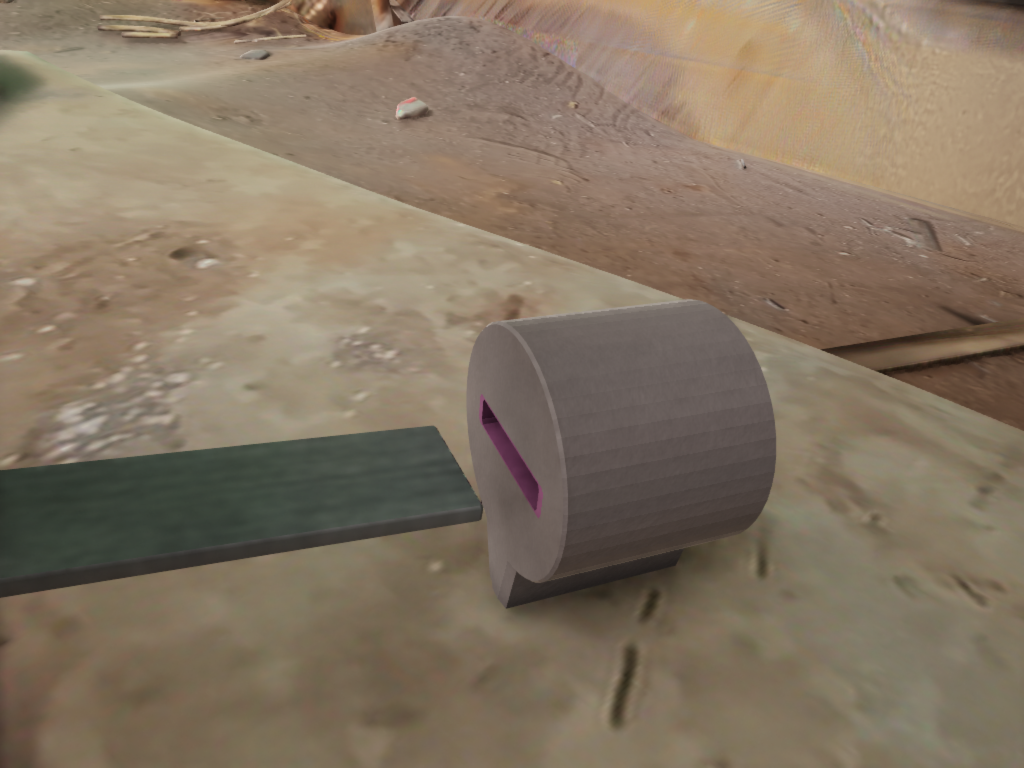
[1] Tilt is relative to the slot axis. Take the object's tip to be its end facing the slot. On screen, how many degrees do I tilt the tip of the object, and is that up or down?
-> 3°, up
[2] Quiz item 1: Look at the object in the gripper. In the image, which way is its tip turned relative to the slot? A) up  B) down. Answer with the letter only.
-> B
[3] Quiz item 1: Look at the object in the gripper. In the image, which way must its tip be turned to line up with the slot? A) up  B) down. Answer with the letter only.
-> A
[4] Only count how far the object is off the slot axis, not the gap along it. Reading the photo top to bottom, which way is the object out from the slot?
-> Toward the bottom
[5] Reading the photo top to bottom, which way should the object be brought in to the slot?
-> Toward the top
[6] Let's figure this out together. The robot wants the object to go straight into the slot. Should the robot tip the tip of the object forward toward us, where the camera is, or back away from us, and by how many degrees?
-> Forward toward us, 5 degrees.
